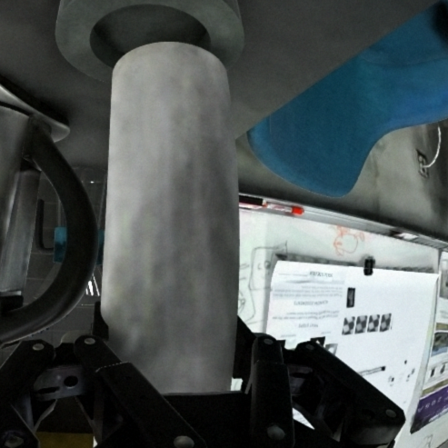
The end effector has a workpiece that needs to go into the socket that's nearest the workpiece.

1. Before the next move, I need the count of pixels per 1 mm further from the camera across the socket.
1.1
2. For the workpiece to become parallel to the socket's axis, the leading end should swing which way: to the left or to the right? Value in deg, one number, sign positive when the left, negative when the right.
-1
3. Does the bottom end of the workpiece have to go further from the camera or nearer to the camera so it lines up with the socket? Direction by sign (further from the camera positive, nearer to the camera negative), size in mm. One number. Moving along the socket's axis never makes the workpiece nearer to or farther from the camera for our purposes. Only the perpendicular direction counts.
-14.8
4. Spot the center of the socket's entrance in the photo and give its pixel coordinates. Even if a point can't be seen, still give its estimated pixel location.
(149, 45)
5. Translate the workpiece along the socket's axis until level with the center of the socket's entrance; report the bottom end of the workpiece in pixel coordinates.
(169, 60)
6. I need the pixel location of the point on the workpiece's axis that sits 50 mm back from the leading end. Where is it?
(172, 157)
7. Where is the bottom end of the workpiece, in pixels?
(169, 78)
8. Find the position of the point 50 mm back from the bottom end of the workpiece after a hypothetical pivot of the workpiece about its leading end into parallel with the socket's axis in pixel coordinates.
(169, 159)
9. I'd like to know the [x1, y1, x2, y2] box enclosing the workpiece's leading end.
[112, 40, 226, 108]
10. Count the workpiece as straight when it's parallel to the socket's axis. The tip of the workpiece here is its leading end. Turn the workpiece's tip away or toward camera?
toward
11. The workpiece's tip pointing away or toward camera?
away
